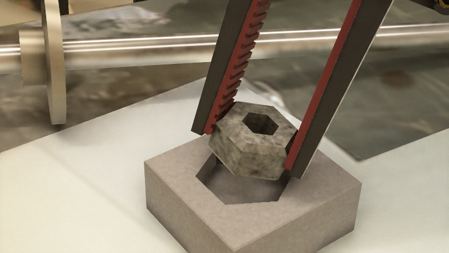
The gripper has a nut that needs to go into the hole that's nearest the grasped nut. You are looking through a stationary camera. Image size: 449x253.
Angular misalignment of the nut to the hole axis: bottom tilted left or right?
left

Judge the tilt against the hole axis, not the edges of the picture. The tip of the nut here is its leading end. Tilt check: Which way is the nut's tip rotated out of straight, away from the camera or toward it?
The tip is rotated 2° toward the camera.

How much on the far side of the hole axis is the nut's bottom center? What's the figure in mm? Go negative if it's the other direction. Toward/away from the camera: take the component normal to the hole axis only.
+2

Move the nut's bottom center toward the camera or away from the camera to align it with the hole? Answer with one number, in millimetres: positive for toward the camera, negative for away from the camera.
+2

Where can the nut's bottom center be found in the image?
(249,154)

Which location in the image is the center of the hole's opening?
(245,173)

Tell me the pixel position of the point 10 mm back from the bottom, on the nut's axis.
(256,134)

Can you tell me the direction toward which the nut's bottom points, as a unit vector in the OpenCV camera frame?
[-0.25, 0.78, 0.57]

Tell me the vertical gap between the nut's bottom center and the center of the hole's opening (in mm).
8

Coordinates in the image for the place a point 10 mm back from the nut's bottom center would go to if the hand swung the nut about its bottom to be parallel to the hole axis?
(250,134)

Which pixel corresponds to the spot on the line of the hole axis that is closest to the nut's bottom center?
(246,157)

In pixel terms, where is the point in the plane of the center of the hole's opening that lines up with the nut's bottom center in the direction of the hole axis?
(248,169)
